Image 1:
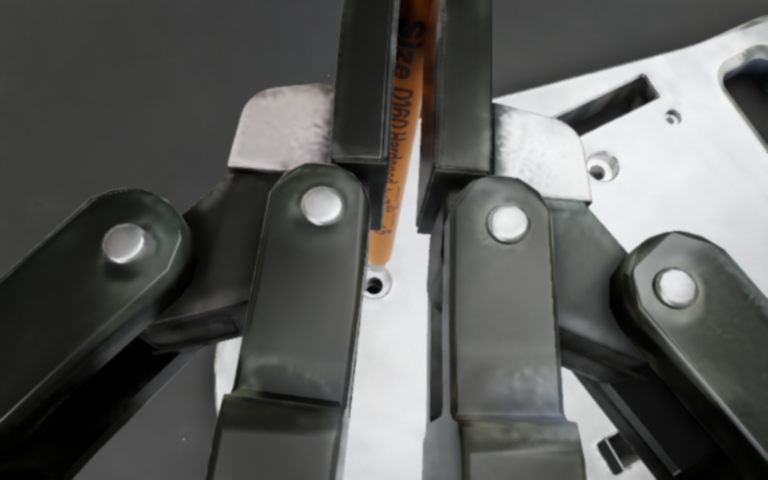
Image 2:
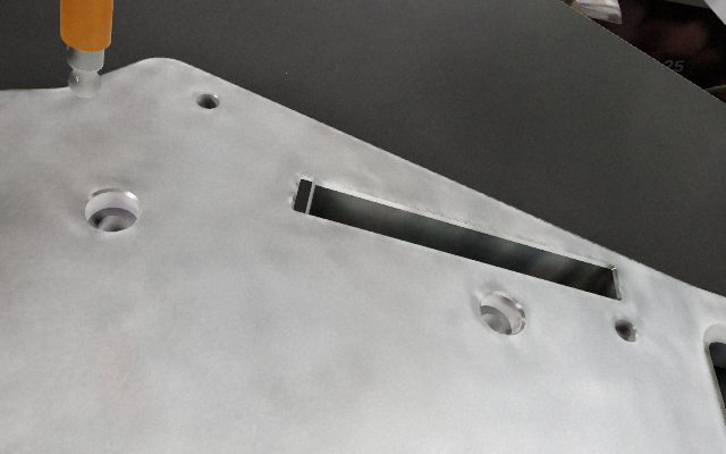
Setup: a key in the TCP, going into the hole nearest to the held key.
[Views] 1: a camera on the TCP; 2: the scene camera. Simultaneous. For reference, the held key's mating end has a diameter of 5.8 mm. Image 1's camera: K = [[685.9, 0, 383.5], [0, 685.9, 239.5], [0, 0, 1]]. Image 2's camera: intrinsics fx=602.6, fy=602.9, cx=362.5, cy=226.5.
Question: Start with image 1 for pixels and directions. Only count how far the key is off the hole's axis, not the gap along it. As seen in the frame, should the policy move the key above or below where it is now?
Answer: Above
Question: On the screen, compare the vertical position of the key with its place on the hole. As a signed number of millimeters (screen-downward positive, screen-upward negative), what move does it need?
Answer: -5 mm
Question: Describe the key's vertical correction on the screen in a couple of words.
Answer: Move it up
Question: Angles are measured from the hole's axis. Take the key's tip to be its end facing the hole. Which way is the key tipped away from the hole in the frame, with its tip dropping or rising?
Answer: dropping
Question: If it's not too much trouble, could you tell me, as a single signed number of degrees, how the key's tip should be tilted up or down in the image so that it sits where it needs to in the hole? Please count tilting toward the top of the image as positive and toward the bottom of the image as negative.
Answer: +5°
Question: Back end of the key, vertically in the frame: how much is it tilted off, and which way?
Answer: 5°, up
